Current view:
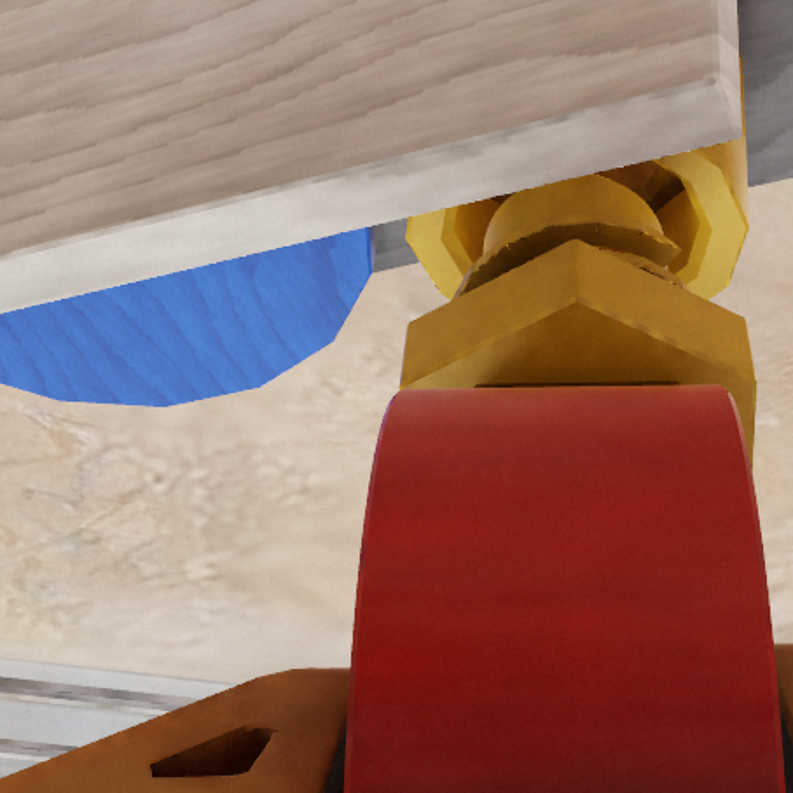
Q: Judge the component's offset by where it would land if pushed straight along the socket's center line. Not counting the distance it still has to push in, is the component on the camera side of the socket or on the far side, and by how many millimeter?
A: On the camera side, 3.8 mm.
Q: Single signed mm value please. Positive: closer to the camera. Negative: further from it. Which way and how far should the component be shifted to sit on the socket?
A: -3.8
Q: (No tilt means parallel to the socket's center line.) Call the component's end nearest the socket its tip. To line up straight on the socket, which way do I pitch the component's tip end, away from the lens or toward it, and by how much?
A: Toward the lens, 14°
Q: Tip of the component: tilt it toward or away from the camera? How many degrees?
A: Toward, 14°
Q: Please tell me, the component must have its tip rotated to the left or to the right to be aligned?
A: To the right.
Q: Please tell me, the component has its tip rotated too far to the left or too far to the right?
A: Too far to the left.
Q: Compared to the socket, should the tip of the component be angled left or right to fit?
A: Right.
